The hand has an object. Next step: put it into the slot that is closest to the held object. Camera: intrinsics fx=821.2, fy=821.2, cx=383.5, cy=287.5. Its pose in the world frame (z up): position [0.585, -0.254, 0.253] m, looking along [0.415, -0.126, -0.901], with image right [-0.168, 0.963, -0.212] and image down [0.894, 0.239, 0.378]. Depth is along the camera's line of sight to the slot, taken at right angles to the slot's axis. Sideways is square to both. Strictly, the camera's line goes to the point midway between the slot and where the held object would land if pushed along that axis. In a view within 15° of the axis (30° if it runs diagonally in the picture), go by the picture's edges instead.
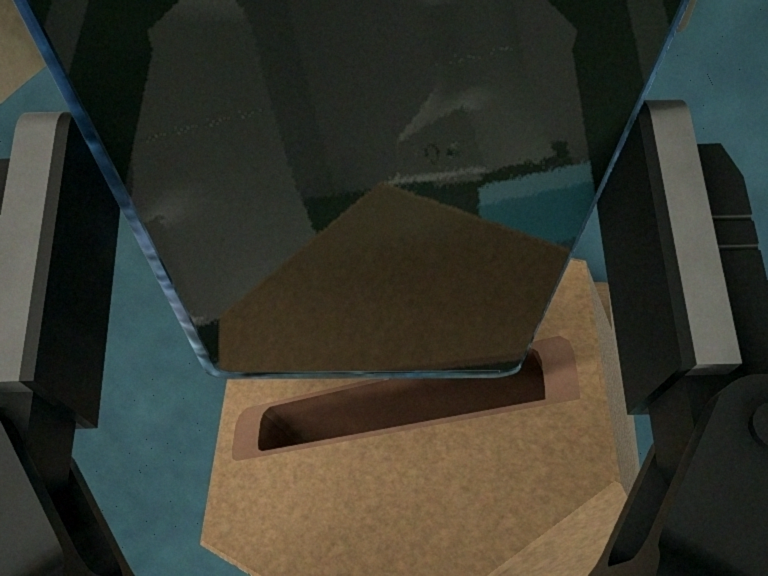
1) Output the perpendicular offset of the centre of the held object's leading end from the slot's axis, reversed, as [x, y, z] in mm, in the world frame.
[0.1, 0.0, 0.1]
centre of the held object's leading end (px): [361, 363]
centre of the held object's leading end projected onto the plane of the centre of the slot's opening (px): [392, 400]
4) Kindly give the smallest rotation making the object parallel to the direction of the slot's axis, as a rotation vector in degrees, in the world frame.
[17, -4, 21]
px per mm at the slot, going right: 4.0
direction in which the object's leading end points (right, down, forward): [-0.02, 0.45, 0.89]
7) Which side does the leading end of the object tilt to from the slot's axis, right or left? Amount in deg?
13° left
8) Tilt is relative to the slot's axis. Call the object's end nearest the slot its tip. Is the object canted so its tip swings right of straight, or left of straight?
Left
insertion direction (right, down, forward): [0.40, 0.57, 0.72]
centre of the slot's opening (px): [392, 400]
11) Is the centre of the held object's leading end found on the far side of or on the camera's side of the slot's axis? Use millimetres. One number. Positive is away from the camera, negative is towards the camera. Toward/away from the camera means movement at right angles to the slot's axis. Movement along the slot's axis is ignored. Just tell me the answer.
0
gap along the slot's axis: 18 mm
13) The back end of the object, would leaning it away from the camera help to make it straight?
Yes
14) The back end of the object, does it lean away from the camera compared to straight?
No
